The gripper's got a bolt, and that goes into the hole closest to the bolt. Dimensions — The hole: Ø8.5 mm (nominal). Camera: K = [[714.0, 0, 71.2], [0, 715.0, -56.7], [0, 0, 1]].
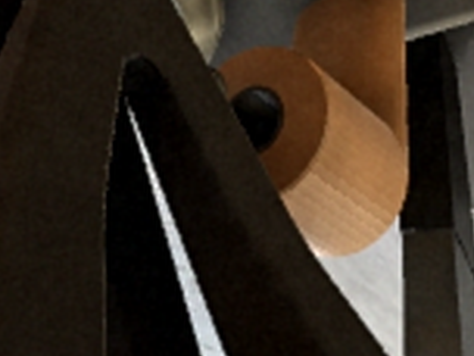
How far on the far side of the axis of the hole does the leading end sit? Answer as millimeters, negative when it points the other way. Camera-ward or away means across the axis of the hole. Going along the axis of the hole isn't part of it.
-1
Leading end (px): [213, 95]
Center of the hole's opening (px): [250, 120]

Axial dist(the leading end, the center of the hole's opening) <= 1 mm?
No
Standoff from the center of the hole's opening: 9 mm
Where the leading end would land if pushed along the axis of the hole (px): [252, 123]
